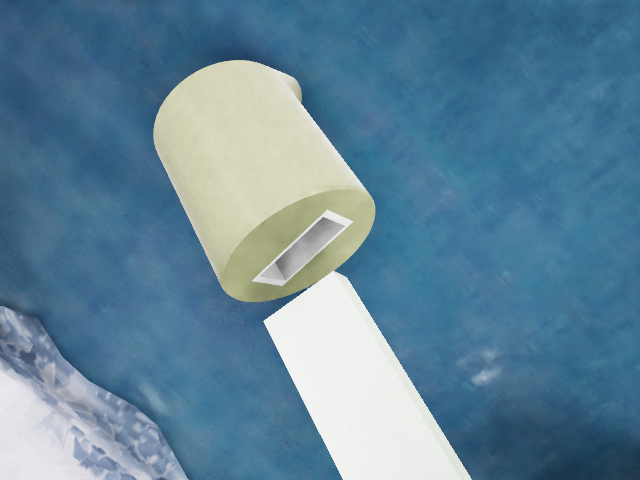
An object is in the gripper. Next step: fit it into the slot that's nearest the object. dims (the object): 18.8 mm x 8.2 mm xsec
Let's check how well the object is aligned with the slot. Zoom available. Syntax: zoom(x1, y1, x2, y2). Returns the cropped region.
zoom(190, 130, 540, 480)
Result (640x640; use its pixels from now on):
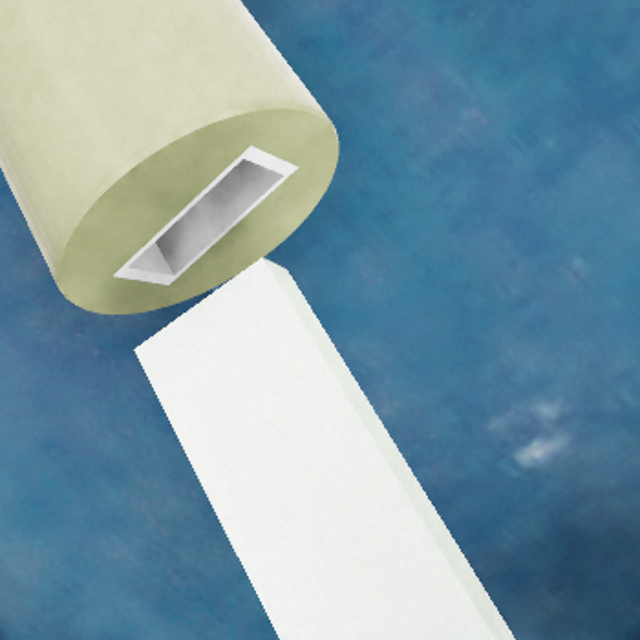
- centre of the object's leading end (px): [211, 308]
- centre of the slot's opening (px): [206, 221]
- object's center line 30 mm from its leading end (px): [345, 546]
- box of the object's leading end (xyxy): [134, 257, 286, 354]
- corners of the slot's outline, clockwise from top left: [127, 267], [243, 158], [284, 175], [174, 275]
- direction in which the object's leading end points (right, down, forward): [-0.48, -0.78, 0.41]
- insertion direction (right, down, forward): [-0.48, -0.74, 0.46]
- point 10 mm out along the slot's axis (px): [245, 284]
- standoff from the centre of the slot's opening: 10 mm
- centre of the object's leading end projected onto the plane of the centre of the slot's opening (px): [173, 242]
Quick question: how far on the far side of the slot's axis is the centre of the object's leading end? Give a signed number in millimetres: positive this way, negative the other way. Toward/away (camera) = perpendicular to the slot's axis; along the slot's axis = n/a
0
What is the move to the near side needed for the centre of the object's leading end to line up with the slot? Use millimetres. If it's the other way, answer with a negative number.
0
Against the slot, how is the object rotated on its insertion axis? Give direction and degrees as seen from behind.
Clockwise 9°
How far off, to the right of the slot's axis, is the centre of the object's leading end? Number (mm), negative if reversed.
-5
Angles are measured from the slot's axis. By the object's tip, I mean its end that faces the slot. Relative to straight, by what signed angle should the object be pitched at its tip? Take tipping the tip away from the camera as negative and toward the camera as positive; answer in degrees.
-3°
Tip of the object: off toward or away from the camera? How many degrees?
Toward, 3°
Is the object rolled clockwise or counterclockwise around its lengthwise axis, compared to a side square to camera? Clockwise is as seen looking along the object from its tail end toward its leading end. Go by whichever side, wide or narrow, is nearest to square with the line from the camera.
counterclockwise
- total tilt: 4°
